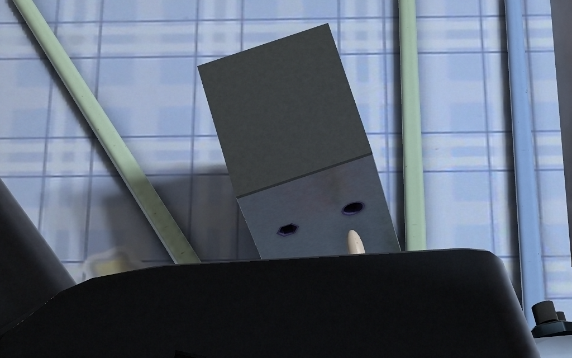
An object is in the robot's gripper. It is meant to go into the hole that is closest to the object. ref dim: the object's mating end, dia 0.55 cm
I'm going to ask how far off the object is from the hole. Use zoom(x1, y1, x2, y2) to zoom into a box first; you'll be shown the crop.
zoom(290, 160, 390, 260)
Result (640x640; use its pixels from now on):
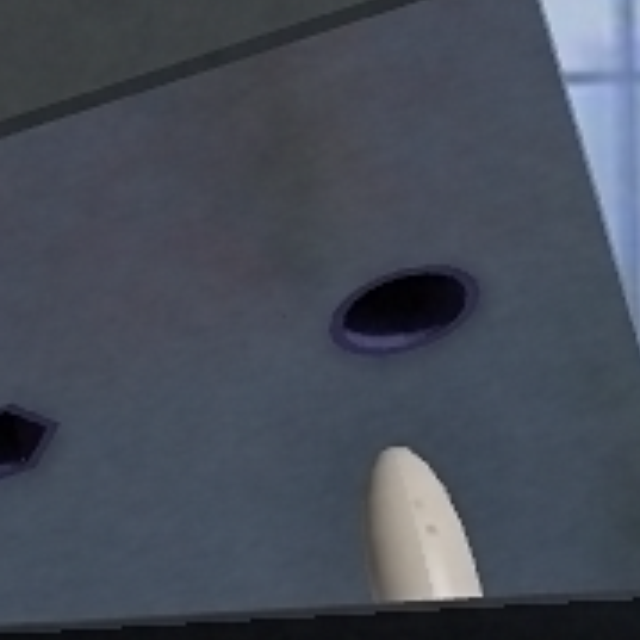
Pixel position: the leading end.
(390, 447)
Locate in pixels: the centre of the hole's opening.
(404, 310)
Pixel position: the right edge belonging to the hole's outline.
(466, 290)
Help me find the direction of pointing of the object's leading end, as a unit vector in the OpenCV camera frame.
[-0.22, -0.91, 0.35]
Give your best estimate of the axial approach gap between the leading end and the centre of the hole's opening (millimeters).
6.0 mm
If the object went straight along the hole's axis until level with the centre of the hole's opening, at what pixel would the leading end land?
(358, 348)
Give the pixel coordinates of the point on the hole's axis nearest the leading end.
(437, 409)
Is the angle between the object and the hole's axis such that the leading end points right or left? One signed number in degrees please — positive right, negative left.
4
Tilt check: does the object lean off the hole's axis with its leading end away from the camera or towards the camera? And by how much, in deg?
Towards, 12°
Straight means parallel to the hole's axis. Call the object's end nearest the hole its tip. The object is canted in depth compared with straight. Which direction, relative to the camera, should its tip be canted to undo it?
Away from the camera
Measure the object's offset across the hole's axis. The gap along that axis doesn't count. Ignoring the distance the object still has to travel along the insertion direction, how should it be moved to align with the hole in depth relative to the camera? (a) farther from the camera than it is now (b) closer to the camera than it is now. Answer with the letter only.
b
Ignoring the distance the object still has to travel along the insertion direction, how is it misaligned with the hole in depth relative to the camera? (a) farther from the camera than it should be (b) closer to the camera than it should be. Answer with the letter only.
a
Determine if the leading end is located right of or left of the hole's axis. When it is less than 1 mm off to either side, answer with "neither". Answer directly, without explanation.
Left
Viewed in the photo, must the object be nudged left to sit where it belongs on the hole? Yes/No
No
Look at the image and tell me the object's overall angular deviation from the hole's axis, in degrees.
12°
